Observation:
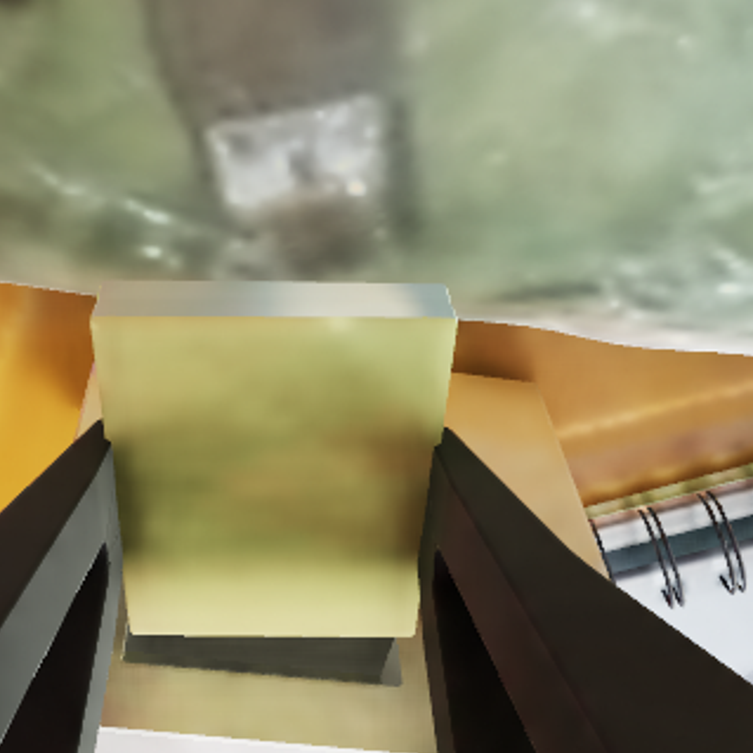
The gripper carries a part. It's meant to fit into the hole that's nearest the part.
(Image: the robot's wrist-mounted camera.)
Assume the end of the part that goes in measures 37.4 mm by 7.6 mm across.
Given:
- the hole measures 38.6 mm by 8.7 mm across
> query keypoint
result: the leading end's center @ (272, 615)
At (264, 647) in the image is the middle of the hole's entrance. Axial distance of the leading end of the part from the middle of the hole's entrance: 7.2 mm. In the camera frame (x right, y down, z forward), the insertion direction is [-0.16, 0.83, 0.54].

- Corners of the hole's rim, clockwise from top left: (129, 606), (396, 633), (403, 689), (120, 662)
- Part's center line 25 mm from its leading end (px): (274, 479)
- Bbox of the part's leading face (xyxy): [129, 591, 414, 641]
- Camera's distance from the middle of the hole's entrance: 13.9 cm
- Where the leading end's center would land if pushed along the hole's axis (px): (264, 648)
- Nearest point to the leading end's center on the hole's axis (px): (272, 614)

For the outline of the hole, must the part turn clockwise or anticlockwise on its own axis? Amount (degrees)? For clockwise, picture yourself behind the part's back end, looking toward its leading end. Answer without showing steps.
0°

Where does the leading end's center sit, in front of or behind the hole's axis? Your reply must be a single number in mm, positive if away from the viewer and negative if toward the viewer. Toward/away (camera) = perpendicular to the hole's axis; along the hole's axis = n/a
-0.1

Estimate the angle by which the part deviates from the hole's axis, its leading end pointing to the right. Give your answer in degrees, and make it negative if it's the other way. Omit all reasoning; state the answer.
9

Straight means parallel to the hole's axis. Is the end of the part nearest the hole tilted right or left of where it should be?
right
